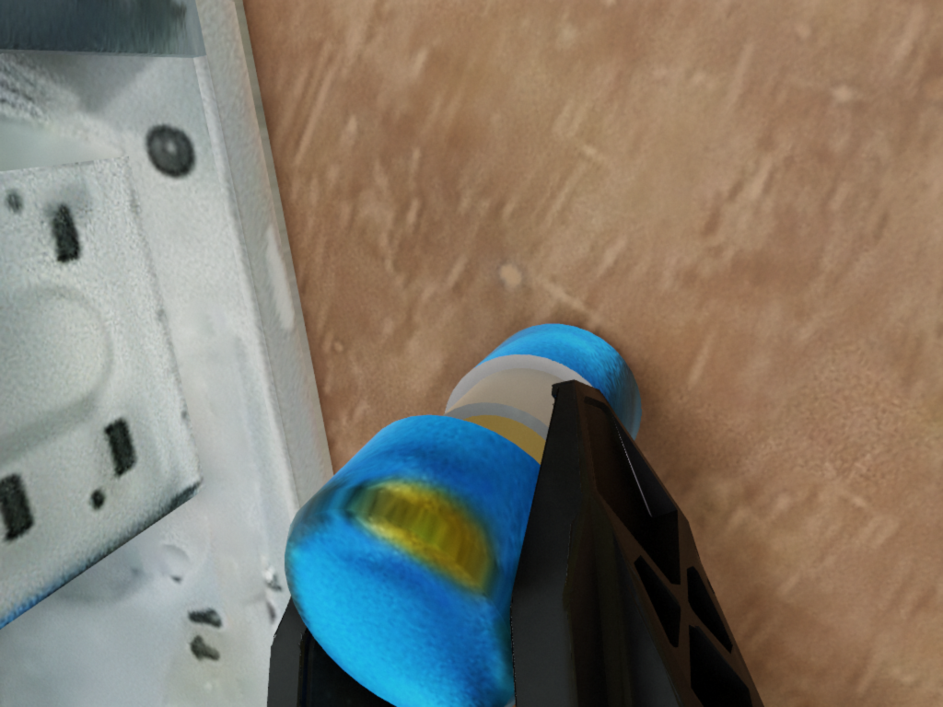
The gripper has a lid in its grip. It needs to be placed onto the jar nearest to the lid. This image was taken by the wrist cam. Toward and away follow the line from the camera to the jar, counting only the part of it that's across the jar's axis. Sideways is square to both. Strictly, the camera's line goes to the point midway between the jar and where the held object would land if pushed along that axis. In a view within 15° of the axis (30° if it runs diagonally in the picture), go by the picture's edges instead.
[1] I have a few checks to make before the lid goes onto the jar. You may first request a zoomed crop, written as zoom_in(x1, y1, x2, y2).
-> zoom_in(180, 177, 710, 707)
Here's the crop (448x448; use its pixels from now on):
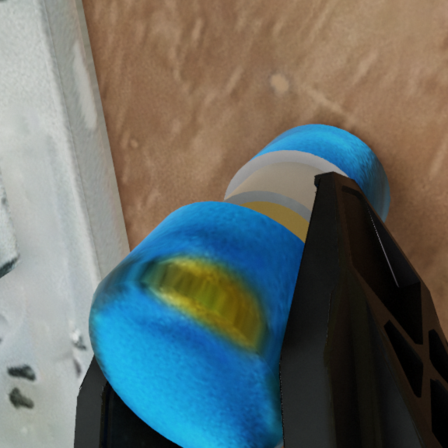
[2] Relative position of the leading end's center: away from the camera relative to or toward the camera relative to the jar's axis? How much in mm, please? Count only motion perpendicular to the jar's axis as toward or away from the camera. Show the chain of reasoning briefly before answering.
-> Leading end at [245, 291], jar at [267, 260]
Gap along the axis ≈ 20.2 mm
Pushed straight on, it lands at [285, 238]
Its miss has a component of 28.0 px toward the camera
Scale that way ≈ 4.76 px/mm
Offset = 28.0 / 4.76 = 5.9 mm
Final answer: 5.9 mm toward
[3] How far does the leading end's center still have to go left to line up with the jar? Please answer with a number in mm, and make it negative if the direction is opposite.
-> 0.2
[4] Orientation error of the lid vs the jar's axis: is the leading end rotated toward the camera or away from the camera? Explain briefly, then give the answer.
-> If it were straight, the lid would be seen about 35° from end-on
It's seen about 49° from end-on
Its rear end leans 49 - 35 = 14° away from the camera, so its leading end points toward the camera
Final answer: Toward
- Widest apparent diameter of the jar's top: 150 px
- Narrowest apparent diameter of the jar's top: 126 px
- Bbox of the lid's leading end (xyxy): [154, 198, 347, 375]
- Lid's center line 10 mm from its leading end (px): [213, 333]
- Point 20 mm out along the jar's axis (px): [226, 314]
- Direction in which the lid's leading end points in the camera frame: [0.46, -0.46, 0.76]
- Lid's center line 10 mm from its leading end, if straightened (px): [220, 323]
